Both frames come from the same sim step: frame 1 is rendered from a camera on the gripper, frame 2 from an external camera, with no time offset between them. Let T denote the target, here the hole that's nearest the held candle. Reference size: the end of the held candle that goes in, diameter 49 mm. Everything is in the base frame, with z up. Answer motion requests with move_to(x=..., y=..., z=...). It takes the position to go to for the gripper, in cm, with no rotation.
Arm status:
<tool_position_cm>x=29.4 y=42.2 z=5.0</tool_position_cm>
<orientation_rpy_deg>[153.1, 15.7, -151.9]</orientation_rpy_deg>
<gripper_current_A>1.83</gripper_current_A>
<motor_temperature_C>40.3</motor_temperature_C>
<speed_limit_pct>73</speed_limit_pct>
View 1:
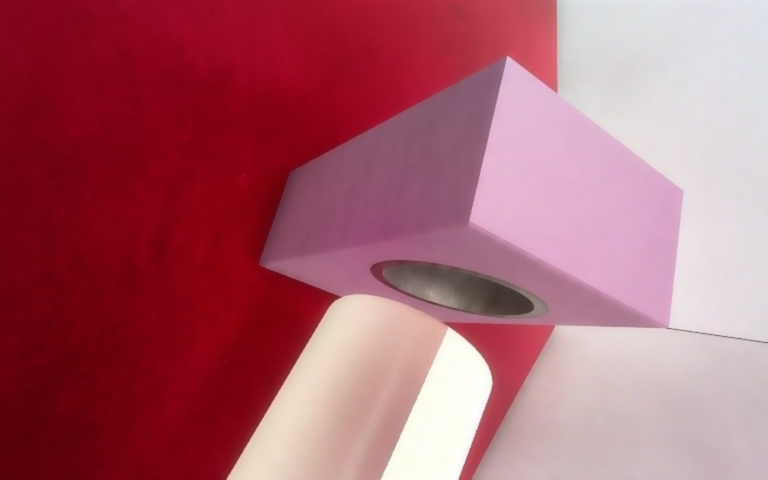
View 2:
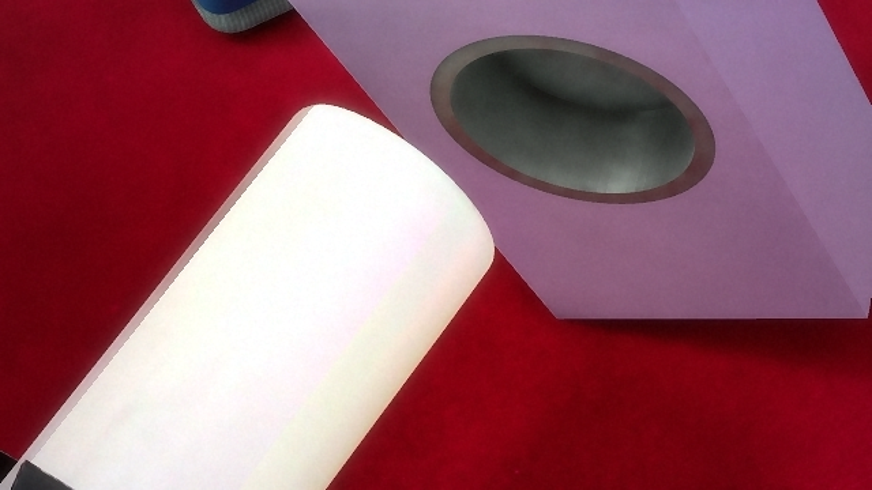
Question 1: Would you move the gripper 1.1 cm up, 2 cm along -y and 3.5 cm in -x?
move_to(x=25.9, y=40.2, z=6.1)
